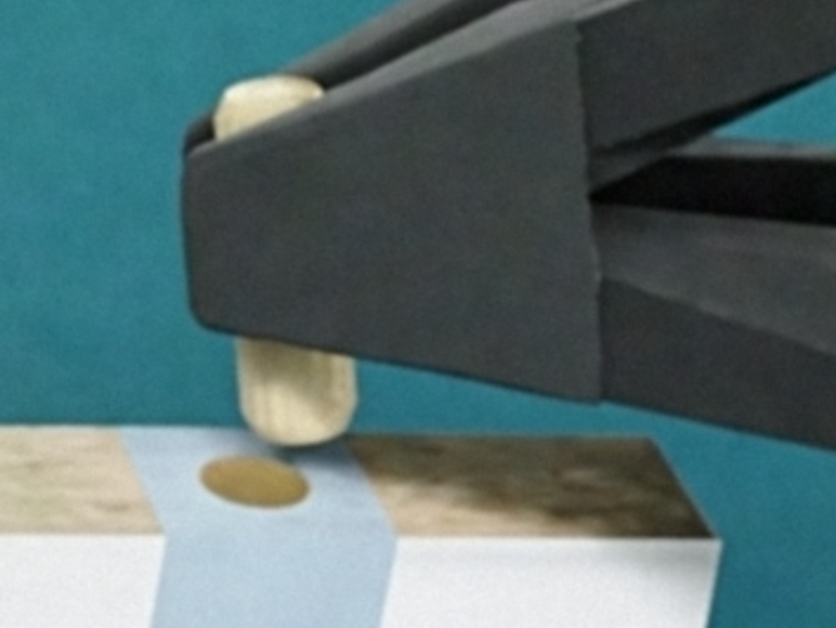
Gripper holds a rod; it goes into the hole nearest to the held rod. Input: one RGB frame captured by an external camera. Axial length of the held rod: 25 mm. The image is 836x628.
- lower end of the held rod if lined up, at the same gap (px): (259, 446)
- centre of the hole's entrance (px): (254, 482)
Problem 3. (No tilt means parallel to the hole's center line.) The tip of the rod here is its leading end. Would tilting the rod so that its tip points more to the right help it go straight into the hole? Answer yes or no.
no
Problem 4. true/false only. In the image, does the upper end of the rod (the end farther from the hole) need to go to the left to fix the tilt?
false
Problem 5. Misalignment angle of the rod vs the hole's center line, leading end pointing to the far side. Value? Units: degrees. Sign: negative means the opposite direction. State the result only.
-6
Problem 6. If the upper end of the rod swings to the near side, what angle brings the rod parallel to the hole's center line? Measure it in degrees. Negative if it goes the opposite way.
6
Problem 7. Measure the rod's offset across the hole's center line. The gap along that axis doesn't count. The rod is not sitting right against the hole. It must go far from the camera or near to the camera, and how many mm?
Near to the camera, by 3.9 mm.
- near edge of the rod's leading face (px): (297, 446)
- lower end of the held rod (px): (301, 427)
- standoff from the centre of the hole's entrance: 2.9 mm
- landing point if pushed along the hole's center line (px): (295, 463)
